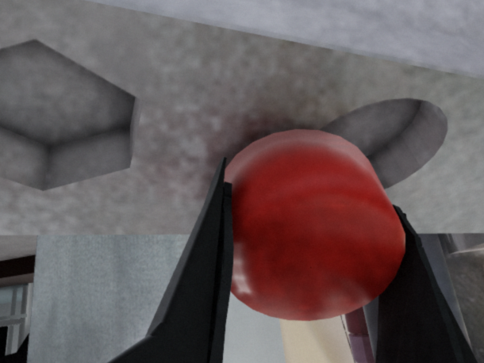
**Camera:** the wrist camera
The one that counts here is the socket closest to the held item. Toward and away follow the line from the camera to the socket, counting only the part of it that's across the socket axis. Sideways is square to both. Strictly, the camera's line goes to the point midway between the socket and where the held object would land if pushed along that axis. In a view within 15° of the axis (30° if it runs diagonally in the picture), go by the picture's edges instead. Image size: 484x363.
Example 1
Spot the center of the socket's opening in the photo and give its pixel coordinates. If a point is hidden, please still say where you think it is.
(368, 156)

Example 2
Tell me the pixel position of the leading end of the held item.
(296, 197)

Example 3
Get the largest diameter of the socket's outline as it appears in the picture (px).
168 px

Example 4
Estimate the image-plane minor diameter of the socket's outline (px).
85 px

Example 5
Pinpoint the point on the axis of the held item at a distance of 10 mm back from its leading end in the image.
(304, 233)

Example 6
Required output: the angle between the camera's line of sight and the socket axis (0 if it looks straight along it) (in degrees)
59°

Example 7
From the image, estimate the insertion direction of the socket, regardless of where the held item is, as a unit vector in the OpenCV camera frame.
[-0.18, -0.74, 0.64]

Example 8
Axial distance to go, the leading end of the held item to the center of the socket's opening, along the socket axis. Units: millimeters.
5.8 mm

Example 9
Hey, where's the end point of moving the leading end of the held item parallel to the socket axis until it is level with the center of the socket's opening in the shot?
(288, 173)

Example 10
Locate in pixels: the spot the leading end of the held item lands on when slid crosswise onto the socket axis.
(379, 179)

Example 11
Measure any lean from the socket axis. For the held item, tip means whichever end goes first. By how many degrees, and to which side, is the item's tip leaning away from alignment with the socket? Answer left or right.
2 degrees, right

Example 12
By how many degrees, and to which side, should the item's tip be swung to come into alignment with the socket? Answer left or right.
2 degrees, left

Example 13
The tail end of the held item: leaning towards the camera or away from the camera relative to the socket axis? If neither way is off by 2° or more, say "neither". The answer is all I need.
towards

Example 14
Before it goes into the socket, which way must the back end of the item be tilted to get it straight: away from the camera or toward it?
The back end must be tilted 21° away from the camera.
